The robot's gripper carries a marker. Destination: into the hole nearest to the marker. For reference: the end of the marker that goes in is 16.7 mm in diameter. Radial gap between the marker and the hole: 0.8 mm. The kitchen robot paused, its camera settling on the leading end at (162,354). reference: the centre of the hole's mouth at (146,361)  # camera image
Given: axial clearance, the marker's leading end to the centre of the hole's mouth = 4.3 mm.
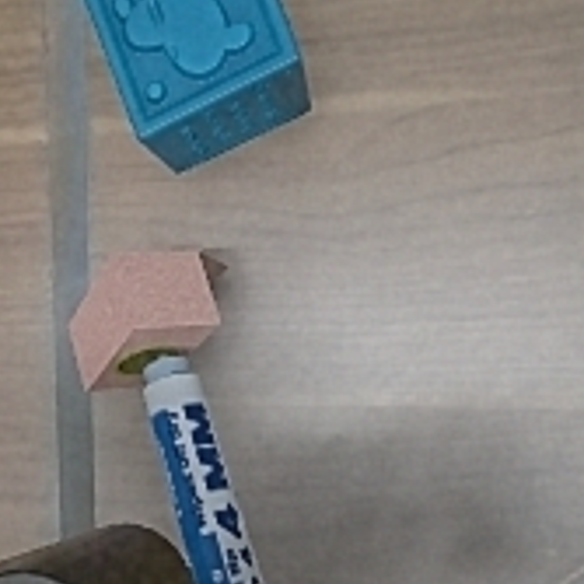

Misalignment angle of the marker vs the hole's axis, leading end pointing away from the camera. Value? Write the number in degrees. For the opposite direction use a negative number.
0

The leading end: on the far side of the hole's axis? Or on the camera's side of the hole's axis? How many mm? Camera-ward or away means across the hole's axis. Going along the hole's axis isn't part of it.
Unclear from this view: probably between 16 mm to the camera's side and 3 mm to the camera's side. A closer look or another angle would help.
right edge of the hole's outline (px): (174,353)
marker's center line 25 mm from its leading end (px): (185,433)
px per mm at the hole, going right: 3.2
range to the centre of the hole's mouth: 23.2 cm
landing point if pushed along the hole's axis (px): (158,341)
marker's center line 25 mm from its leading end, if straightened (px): (185,433)
